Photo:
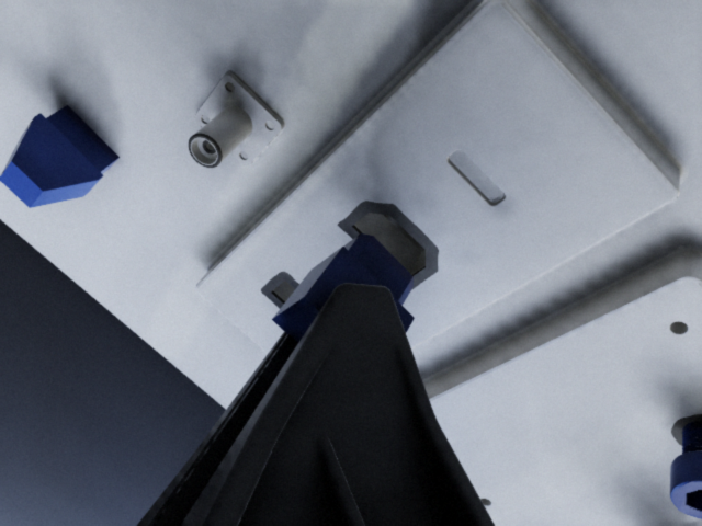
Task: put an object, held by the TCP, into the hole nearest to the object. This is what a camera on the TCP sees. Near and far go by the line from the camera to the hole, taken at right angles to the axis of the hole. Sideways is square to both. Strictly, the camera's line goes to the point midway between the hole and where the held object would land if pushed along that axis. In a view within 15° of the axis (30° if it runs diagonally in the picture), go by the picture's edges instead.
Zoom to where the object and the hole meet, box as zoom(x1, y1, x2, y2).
zoom(320, 160, 490, 330)
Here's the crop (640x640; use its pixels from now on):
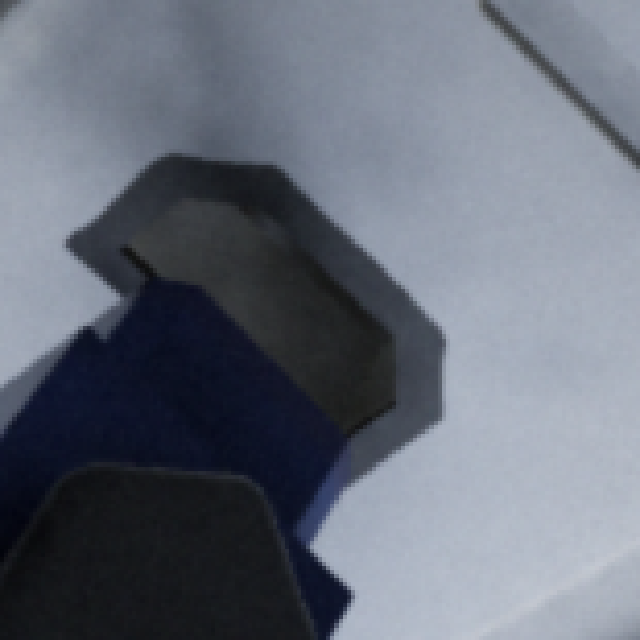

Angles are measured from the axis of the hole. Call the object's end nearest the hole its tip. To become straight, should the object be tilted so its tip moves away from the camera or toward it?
It should be tilted so its tip moves away from the camera.

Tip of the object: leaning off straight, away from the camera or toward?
Toward

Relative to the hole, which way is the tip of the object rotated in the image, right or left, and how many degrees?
Right, 4 degrees

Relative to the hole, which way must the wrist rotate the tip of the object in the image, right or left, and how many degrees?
Left, 4 degrees
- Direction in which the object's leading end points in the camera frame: [0.43, -0.59, 0.68]
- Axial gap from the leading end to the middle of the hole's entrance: 9.6 mm
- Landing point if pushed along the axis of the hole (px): (284, 298)
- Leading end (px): (233, 390)

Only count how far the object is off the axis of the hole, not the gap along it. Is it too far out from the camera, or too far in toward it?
Too far in toward the camera, 1.5 mm.

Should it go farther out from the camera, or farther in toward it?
Farther out from the camera, 1.5 mm.
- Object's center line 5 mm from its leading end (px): (197, 443)
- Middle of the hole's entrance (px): (272, 313)
